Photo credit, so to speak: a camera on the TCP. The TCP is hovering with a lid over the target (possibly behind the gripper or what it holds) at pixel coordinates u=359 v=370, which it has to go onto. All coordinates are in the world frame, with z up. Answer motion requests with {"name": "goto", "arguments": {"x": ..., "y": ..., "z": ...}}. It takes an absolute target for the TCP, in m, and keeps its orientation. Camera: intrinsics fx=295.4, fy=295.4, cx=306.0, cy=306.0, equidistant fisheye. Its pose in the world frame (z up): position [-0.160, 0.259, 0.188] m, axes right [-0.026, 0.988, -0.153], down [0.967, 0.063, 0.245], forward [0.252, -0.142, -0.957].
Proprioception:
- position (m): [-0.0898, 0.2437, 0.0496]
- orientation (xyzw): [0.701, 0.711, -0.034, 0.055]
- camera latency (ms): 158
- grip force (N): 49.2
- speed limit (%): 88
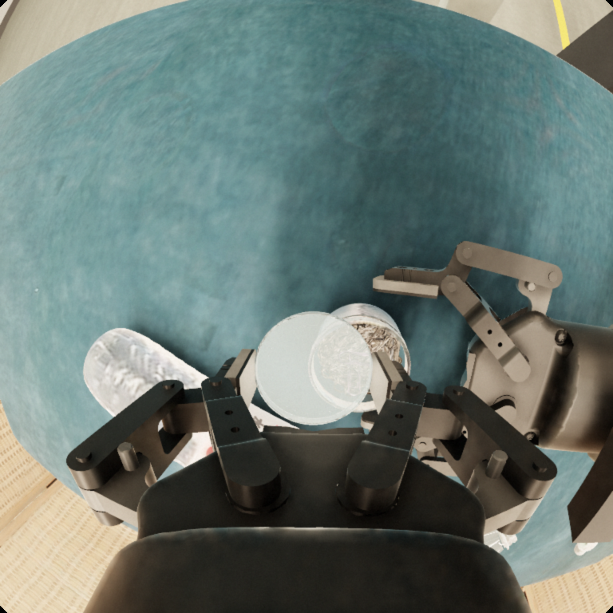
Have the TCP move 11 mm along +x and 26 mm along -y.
{"name": "goto", "arguments": {"x": -0.0788, "y": 0.2177, "z": 0.0496}}
